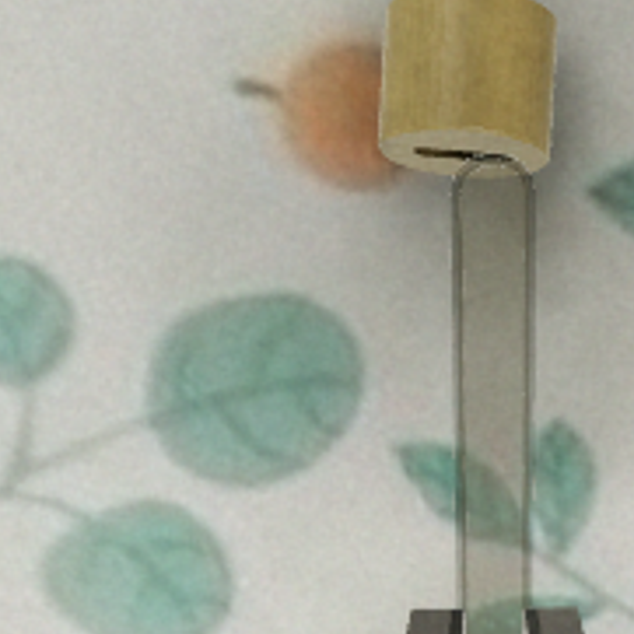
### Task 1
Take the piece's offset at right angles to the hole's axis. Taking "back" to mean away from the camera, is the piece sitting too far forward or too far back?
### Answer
too far forward
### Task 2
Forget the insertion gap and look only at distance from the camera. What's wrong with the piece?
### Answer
Too close to the camera.
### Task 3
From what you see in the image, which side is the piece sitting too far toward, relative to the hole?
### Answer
The right
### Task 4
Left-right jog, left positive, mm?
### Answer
3.7 mm
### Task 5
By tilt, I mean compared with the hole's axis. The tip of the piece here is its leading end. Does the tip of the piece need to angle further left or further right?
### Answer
Further right
